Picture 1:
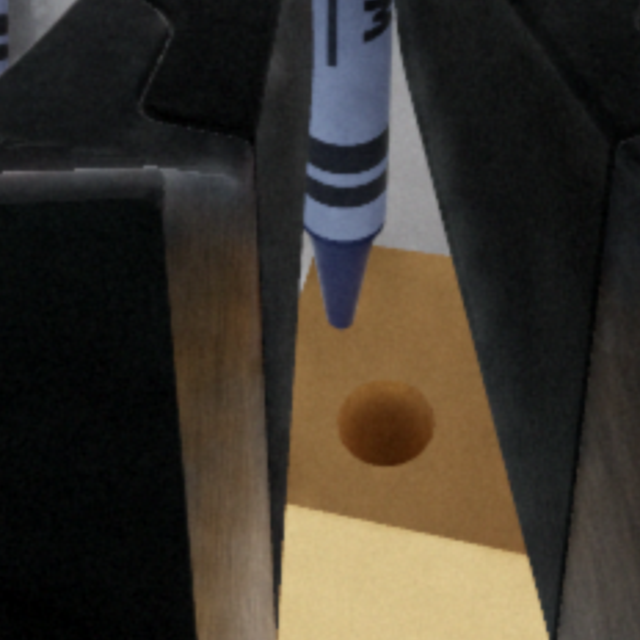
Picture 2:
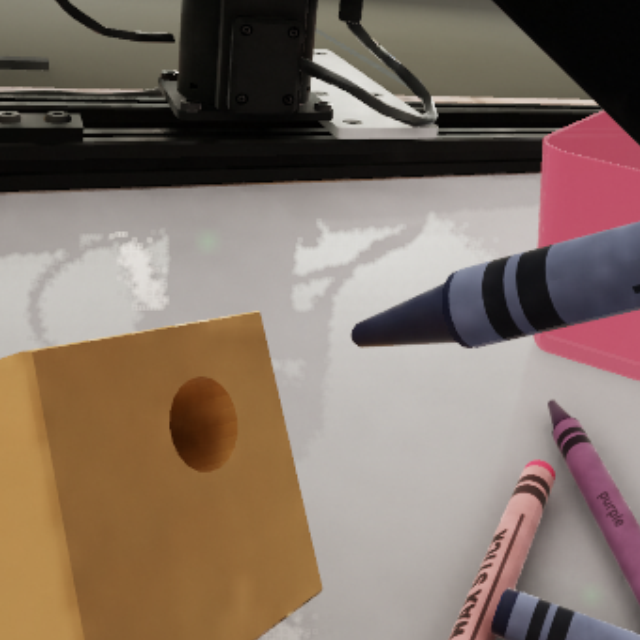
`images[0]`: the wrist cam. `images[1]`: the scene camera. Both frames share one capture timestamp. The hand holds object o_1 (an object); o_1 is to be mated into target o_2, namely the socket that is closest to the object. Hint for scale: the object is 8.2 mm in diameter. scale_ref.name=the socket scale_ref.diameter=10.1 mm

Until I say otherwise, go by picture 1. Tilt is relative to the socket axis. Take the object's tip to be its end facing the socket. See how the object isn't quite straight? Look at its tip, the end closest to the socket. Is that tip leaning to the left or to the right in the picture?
Left
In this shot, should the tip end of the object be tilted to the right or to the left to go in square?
It should be tilted to the right.
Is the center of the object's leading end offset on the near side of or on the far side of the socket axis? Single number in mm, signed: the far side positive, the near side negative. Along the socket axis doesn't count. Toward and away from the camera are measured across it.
-3
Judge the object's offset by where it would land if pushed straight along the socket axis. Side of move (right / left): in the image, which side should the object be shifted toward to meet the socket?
Right
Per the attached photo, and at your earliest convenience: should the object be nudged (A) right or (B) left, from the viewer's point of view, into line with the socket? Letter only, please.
A
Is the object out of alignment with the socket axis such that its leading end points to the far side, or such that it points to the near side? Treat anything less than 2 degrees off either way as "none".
none
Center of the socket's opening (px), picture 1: [385, 421]
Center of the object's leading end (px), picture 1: [340, 322]
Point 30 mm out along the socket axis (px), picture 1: [353, 207]
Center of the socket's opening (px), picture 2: [205, 423]
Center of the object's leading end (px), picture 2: [356, 336]
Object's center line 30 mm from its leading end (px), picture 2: [607, 273]
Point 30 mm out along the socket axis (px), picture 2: [451, 348]
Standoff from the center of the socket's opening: 19 mm
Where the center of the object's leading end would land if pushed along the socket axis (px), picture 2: [206, 383]
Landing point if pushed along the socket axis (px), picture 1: [362, 454]
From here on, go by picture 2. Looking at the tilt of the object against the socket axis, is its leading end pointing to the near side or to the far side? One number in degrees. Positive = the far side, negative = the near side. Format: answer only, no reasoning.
+7
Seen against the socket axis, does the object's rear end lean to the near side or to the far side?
Near side
